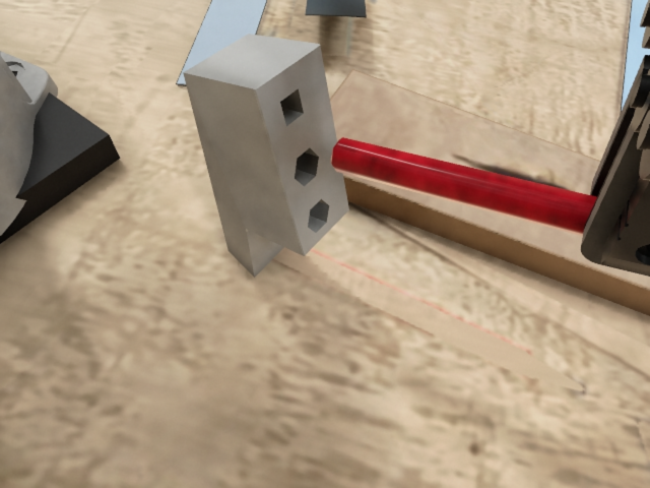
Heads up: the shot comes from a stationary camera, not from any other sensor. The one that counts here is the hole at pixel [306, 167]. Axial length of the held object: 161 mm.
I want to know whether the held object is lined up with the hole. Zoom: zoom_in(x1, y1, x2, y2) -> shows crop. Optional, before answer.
zoom_in(280, 60, 470, 250)
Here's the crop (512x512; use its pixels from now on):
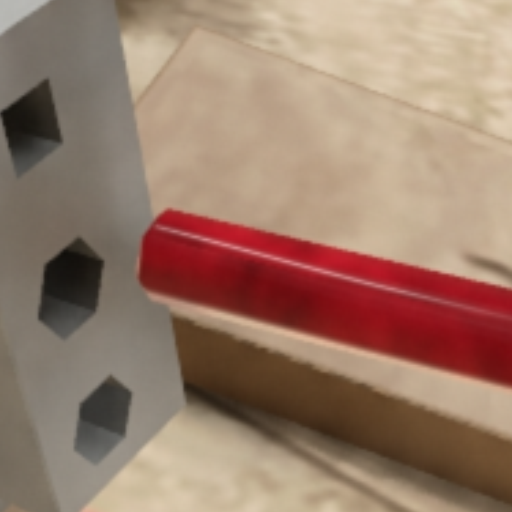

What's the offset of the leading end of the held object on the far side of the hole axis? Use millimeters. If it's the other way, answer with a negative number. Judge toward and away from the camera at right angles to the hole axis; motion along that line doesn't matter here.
-4.4

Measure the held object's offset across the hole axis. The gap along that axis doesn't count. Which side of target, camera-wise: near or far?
Near.

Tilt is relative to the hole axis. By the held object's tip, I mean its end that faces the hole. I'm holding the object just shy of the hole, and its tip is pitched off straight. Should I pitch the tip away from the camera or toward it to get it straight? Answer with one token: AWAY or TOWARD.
AWAY

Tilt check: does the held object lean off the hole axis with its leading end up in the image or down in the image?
down

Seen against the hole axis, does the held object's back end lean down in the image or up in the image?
up

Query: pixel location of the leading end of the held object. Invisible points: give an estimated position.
[151, 253]

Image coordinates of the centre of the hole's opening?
[71, 289]

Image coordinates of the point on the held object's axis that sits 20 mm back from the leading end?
[332, 298]

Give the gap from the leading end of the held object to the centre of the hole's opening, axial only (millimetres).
12.0

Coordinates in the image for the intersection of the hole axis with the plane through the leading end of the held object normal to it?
[154, 317]

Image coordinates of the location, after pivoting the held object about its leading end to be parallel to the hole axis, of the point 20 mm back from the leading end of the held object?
[314, 302]

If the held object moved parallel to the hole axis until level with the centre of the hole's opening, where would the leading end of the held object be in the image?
[64, 227]
